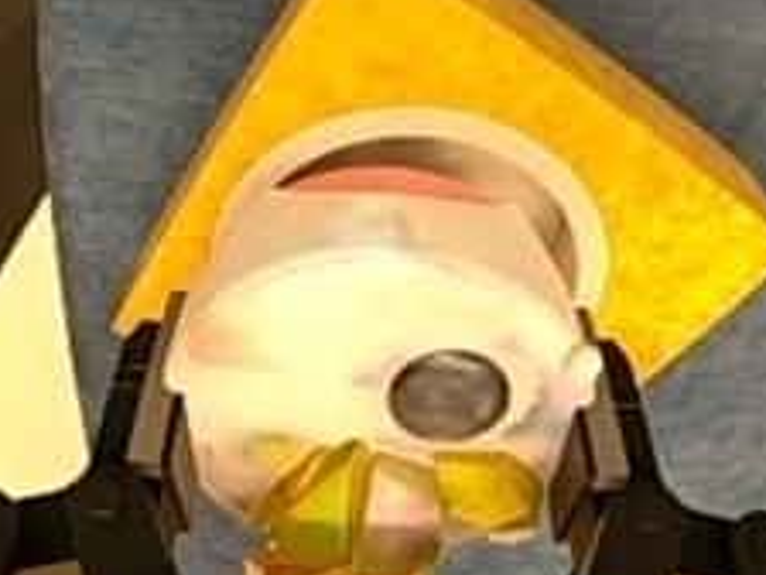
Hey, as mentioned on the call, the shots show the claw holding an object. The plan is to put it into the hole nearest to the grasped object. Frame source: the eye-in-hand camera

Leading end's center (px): [378, 321]
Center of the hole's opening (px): [409, 285]
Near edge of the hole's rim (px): [413, 135]
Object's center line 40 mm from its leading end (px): [378, 491]
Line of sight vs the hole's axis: 41°
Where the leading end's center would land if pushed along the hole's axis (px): [380, 264]
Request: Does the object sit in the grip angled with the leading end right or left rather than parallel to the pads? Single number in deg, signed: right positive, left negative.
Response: 0
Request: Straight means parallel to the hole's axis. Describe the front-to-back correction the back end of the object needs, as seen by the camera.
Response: Leaning away from the camera
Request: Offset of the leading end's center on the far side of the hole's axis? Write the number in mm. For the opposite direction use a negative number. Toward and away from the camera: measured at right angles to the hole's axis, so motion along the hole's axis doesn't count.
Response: -5.5
